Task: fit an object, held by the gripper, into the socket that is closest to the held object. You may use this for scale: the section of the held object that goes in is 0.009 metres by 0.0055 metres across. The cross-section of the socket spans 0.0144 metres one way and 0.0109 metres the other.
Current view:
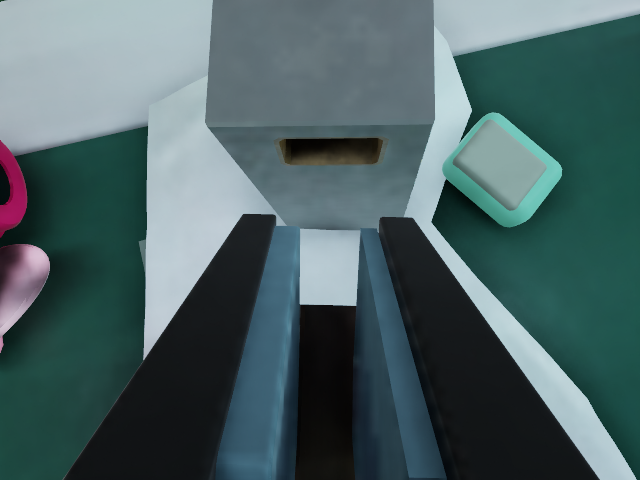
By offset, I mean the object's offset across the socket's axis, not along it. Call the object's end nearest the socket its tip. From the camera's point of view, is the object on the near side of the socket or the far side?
The far side.
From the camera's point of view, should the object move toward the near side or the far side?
Toward the near side.
